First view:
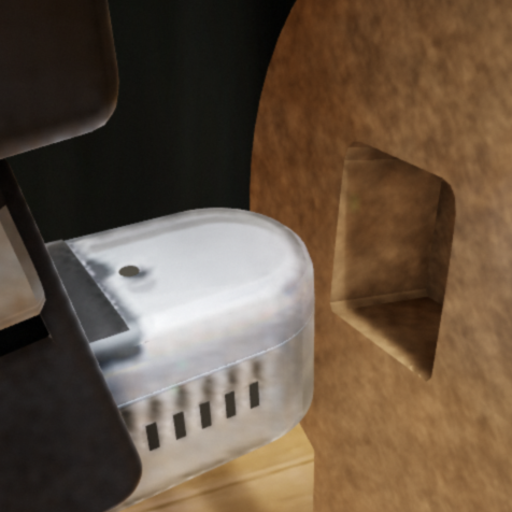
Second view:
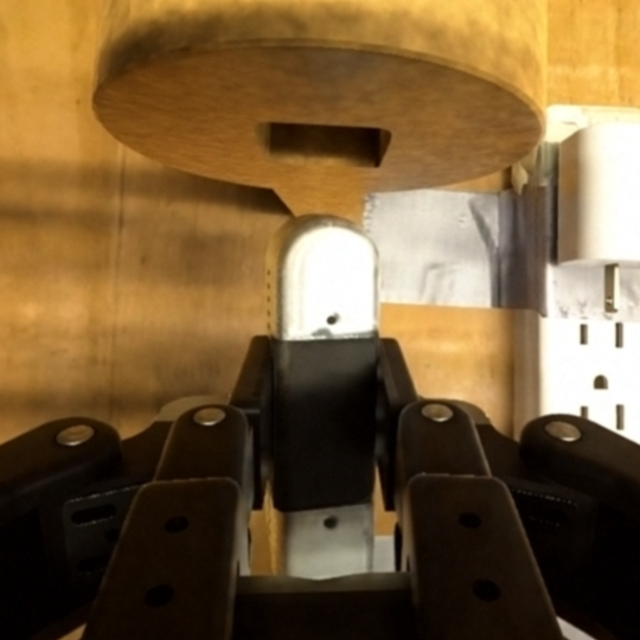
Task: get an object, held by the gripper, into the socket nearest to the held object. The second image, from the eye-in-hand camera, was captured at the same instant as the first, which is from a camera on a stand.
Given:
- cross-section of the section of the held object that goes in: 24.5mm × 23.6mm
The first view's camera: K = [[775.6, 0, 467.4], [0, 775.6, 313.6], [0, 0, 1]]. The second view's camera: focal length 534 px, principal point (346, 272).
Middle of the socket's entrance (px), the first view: (386, 255)
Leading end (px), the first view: (301, 301)
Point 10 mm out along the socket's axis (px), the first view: (327, 262)
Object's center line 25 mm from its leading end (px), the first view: (118, 365)
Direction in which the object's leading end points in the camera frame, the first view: [0.75, -0.31, 0.58]
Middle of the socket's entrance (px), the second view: (322, 147)
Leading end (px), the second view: (321, 214)
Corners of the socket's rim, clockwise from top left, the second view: (250, 120), (396, 128), (378, 168), (264, 162)
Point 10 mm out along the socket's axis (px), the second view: (321, 192)
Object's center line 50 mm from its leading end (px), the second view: (319, 425)
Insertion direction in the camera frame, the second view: [0.03, -1.00, 0.07]
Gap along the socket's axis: 13.7 mm
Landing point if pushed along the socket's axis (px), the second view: (323, 154)
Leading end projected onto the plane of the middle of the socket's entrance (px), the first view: (383, 289)

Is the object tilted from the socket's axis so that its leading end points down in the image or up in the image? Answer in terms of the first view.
Up

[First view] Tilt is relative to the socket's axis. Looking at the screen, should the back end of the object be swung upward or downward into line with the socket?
upward

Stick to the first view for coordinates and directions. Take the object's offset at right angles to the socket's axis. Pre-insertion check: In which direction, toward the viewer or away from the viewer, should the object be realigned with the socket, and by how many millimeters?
Toward the viewer, 2.0 mm

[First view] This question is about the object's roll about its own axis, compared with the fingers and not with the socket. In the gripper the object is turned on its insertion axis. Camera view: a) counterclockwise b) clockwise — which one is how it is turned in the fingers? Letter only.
b

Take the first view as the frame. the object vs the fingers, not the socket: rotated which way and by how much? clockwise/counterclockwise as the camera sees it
clockwise, 10°

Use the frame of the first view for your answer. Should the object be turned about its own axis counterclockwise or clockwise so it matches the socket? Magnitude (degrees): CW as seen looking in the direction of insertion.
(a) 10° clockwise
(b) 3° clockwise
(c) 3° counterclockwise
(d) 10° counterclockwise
d

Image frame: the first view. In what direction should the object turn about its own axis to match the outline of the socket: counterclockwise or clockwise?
Counterclockwise

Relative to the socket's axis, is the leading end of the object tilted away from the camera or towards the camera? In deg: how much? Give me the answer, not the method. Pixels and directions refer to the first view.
Towards, 3°

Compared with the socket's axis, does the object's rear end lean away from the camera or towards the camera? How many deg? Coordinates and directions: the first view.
Away, 3°

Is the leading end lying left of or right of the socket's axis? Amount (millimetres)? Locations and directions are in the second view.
Right, 0.2 mm
